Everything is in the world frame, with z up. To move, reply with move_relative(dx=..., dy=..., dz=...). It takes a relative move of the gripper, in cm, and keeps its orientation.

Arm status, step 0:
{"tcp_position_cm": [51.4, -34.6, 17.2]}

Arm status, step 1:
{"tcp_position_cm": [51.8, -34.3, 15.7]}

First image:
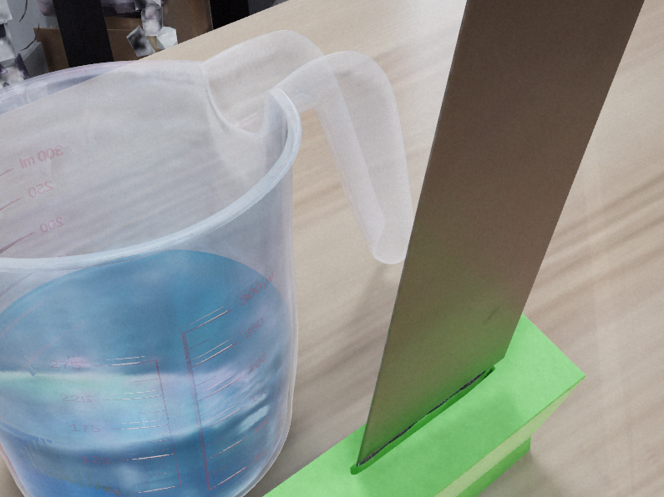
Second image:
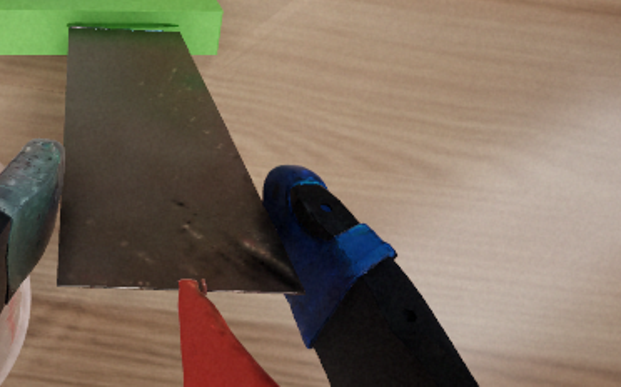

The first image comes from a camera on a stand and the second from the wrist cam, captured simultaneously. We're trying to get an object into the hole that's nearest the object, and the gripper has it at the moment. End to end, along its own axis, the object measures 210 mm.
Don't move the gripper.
move_relative(dx=0.0, dy=0.0, dz=0.0)
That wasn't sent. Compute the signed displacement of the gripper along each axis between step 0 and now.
[0.4, 0.3, -1.5]
